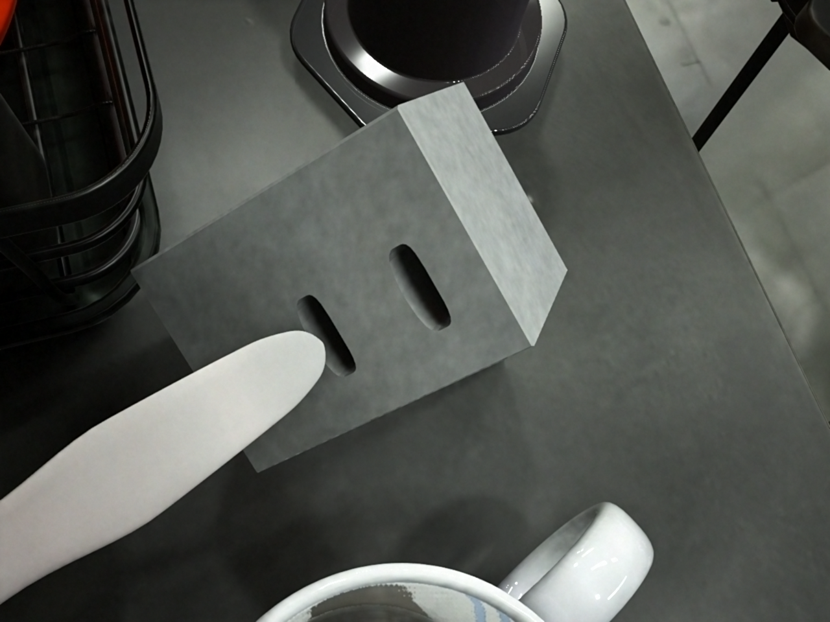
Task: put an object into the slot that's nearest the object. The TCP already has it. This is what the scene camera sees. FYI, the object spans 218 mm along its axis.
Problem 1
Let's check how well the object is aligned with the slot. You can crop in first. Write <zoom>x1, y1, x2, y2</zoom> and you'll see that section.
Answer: <zoom>190, 210, 440, 460</zoom>
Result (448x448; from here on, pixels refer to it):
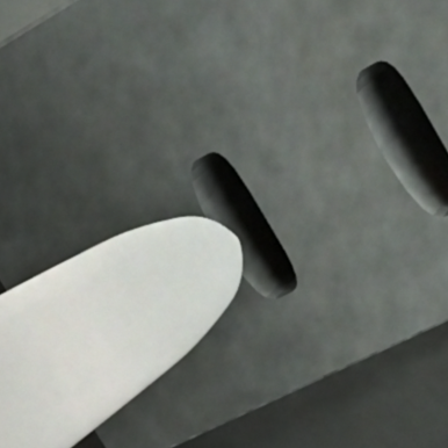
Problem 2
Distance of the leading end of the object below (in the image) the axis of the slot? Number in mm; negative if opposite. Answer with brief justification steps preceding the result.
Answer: Leading end at [232, 242], slot at [240, 228]
Gap along the axis ≈ 15.8 mm
Pushed straight in, it lands at [280, 197]
Its miss has a component of 34.7 px up in the image
Scale that way ≈ 7.81 px/mm
Offset = 34.7 / 7.81 = 4.4 mm
Answer: -4.4
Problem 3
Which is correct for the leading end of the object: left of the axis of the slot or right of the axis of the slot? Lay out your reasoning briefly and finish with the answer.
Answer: Leading end at [232, 242], slot at [240, 228]
Gap along the axis ≈ 15.8 mm
Pushed straight in, it lands at [280, 197]
Its miss has a component of 41.2 px right
Scale that way ≈ 7.84 px/mm
Offset = 41.2 / 7.84 = 5.3 mm
Answer: right
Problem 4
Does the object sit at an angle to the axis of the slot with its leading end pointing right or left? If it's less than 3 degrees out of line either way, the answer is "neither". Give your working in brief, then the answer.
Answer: Leading end at [232, 242]
30 mm back along its center line: [94, 335]
If it were straight, that would be at [115, 352]
The difference has a component of 21.5 px left
At about 9.81 px/mm, that's 21.5 / 9.81 = 2.2 mm
Its rear end leans asin(2.2 / 30) = 4° that way, so its leading end points right
Answer: right
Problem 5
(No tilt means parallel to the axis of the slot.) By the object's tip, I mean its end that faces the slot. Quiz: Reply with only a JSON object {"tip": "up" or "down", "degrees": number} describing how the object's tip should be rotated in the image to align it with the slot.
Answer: {"tip": "up", "degrees": 3}
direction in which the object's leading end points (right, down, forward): [0.34, -0.25, 0.91]
